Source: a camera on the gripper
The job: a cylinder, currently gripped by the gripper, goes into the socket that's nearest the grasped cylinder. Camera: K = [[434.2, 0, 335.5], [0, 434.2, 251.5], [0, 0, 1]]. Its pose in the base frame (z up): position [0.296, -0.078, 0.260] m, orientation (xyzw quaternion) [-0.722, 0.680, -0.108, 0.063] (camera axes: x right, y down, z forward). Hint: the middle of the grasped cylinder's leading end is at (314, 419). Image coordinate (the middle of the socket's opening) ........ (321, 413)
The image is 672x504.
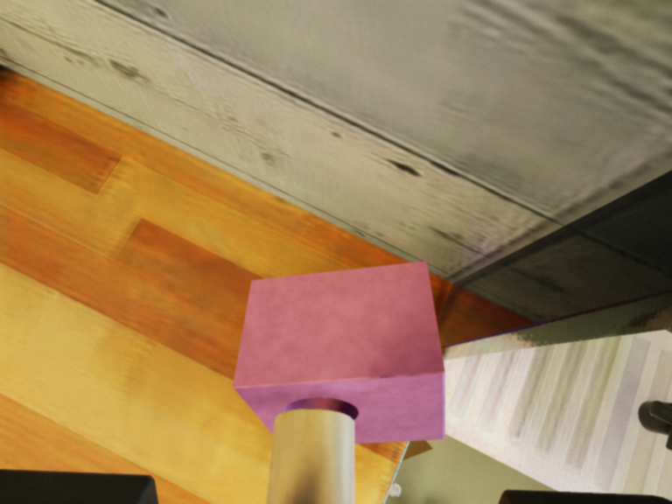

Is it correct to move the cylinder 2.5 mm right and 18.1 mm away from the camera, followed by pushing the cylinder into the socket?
No. Tilt the cylinder's tail end 5 deg towards the camera, pivoting on its leading end. Then make that move, and push it straight in.
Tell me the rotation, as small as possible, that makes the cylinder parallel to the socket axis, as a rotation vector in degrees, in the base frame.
[0, 5, 0]
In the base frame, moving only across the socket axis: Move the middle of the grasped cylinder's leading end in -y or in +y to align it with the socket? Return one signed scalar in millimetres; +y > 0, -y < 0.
-3.2
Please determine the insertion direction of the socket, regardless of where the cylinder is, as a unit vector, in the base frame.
[0.89, 0.00, -0.47]
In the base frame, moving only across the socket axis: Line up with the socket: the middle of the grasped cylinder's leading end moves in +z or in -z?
-z
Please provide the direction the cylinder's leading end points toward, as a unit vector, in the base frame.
[0.92, 0.00, -0.38]
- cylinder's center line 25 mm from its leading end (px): (310, 498)
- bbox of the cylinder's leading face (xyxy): [274, 407, 354, 430]
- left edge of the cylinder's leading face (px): (274, 418)
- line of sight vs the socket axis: 69 deg
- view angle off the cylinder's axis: 75 deg
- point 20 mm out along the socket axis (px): (319, 465)
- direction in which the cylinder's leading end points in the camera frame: [0.02, -0.80, 0.59]
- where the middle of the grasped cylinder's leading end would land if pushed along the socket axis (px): (315, 394)
